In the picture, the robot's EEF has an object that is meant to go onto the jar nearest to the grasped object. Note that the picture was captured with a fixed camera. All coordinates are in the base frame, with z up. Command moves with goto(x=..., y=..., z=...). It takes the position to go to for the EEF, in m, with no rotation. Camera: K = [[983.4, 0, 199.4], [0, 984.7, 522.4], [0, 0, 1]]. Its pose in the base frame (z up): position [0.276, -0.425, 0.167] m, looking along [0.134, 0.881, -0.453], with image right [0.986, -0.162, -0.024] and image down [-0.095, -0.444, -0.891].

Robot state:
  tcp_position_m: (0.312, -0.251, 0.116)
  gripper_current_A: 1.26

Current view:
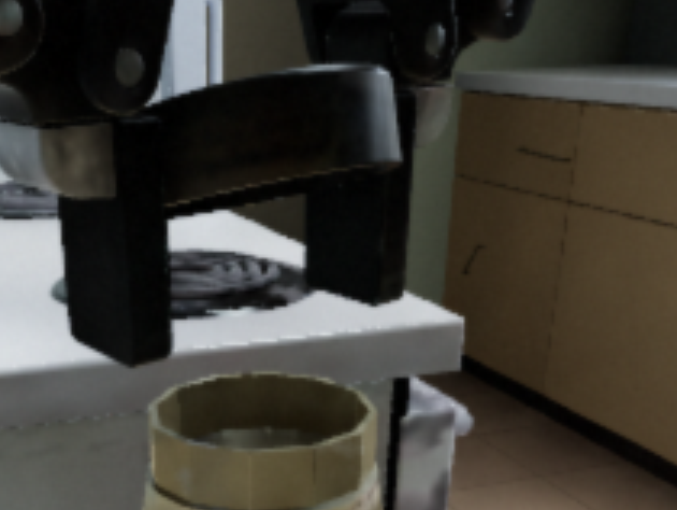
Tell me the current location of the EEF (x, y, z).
(0.312, -0.251, 0.116)
